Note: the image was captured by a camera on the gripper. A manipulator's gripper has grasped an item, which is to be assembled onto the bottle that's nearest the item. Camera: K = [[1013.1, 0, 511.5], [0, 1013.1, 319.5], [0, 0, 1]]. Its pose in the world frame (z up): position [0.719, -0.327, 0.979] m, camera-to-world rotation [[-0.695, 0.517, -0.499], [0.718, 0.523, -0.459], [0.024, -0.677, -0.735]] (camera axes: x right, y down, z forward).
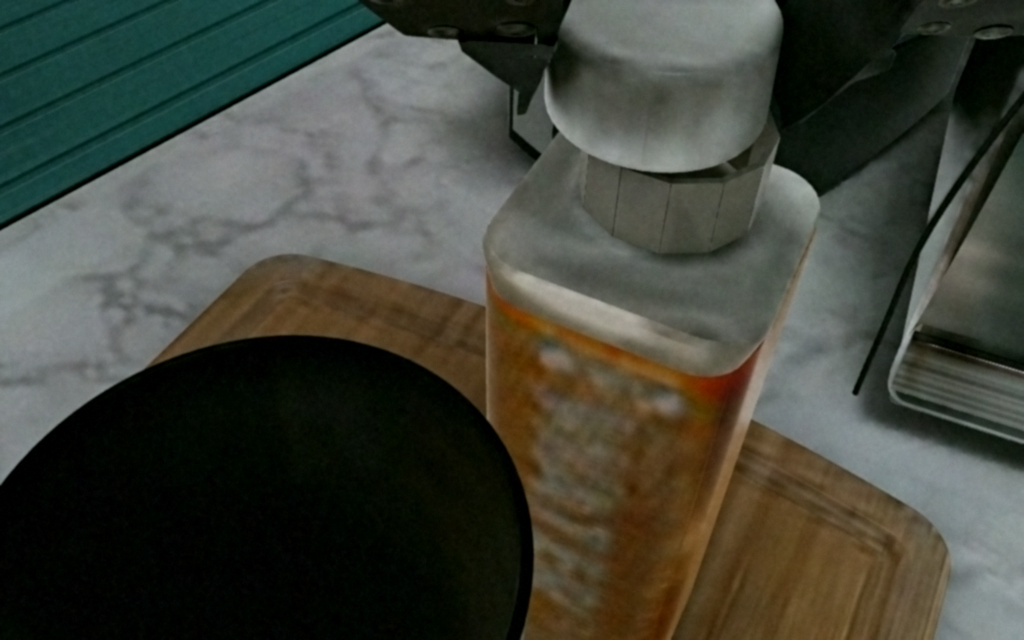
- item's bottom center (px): (654, 105)
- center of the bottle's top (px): (681, 122)
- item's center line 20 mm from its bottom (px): (668, 10)
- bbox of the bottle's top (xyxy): [585, 68, 779, 184]
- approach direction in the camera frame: [-0.02, 0.68, 0.74]
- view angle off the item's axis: 55.0°
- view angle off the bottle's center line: 54.5°
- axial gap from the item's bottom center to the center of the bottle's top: 1.9 mm
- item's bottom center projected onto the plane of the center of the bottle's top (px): (653, 113)
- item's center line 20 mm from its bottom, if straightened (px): (668, 10)

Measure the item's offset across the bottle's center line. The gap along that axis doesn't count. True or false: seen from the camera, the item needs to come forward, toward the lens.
True

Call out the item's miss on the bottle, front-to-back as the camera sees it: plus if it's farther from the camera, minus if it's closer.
+1.8 mm

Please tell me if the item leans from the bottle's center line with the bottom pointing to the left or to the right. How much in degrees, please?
right, 0.2°

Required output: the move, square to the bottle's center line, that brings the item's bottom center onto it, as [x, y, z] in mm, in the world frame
[-1.5, 5.6, 0.0]

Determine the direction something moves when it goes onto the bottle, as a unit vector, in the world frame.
[0.00, 0.00, -1.00]

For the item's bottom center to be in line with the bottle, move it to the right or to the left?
right
